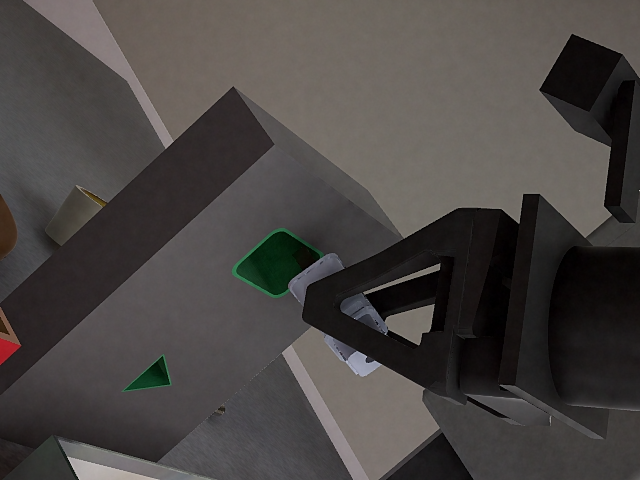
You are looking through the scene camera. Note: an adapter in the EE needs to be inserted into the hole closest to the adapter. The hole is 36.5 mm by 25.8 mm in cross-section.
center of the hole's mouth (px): (278, 264)
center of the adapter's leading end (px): (303, 257)
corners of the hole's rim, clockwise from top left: (231, 271), (279, 228), (324, 257), (278, 297)
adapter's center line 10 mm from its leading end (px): (315, 274)
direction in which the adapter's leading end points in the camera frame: [-0.49, -0.69, 0.54]
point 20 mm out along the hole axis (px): (302, 299)
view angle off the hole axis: 56°
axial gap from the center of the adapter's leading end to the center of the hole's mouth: 4.2 mm
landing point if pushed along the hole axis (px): (298, 249)
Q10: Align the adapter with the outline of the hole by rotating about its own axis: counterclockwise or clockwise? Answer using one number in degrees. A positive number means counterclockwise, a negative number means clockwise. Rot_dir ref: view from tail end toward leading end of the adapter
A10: +11
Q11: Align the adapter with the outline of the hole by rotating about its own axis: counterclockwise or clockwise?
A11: counterclockwise
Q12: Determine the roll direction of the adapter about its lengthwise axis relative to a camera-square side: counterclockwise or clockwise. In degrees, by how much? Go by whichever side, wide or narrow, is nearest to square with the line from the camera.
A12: 2° counterclockwise
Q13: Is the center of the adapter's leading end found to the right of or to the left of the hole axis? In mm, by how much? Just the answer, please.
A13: 9.8 mm right
